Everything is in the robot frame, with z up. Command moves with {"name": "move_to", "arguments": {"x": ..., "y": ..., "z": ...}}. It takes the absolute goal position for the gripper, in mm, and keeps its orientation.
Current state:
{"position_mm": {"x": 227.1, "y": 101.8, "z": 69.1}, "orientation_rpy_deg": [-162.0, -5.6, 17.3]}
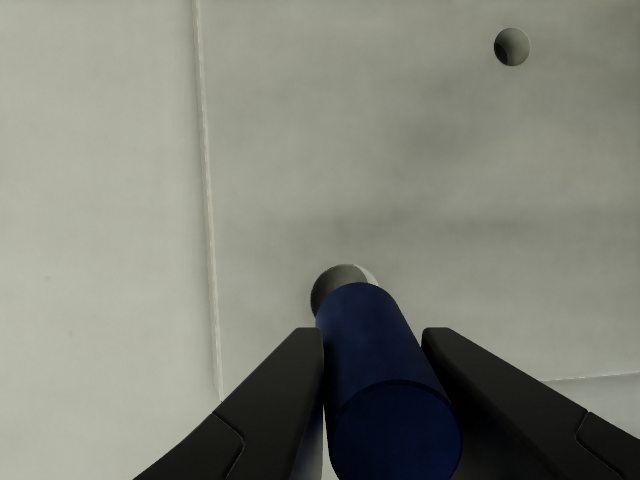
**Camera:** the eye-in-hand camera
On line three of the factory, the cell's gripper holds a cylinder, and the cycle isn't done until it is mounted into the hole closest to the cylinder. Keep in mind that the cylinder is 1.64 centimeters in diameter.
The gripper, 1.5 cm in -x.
{"name": "move_to", "arguments": {"x": 212.1, "y": 101.8, "z": 69.1}}
